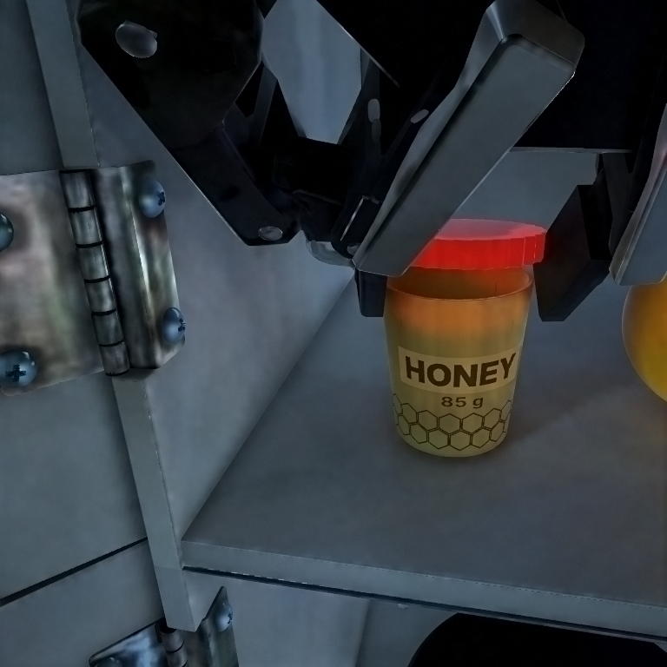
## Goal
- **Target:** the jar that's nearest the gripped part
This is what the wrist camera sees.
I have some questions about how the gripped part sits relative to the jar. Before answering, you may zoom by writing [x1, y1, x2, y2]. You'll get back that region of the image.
[280, 80, 600, 400]
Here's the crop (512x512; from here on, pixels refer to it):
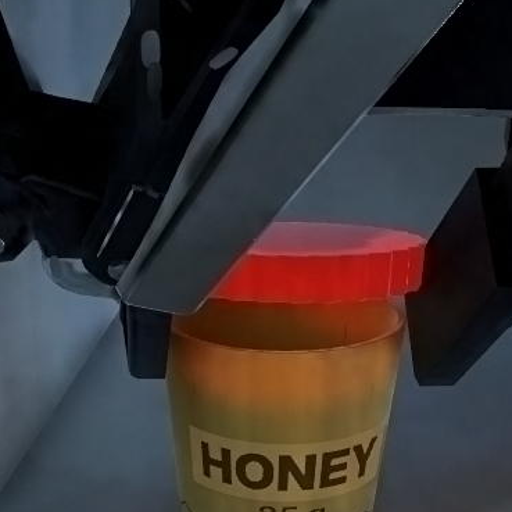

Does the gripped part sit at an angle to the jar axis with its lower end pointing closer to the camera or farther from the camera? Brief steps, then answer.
If it were straight, the gripped part would be seen about 74° from end-on
It's seen about 80° from end-on
Its rear end leans 80 - 74 = 6° farther from the camera, so its lower end points closer to the camera
Answer: Closer

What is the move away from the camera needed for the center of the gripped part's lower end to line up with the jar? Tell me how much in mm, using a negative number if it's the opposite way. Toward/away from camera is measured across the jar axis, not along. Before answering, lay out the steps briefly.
Lower end at (282,278), jar at (280,311)
Gap along the axis ≈ 5.7 mm
Pushed straight on, it lands at (281,307)
Its miss has a component of 4.6 px farther from the camera
Scale that way ≈ 1.6 px/mm
Offset = 4.6 / 1.6 = 2.9 mm
Answer: -2.9

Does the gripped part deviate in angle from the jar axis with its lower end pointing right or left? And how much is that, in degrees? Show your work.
Lower end at (282,278)
10 mm back along its center line: (285,224)
If it were straight, that would be at (284,225)
The difference has a component of 1.1 px right
At about 5.56 px/mm, that's 1.1 / 5.56 = 0.2 mm
Its rear end leans asin(0.2 / 10) = 1° that way, so its lower end points left
Answer: Left, 1°
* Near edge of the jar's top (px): (278,353)
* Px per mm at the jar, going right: 5.4
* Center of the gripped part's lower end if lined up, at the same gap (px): (281,282)
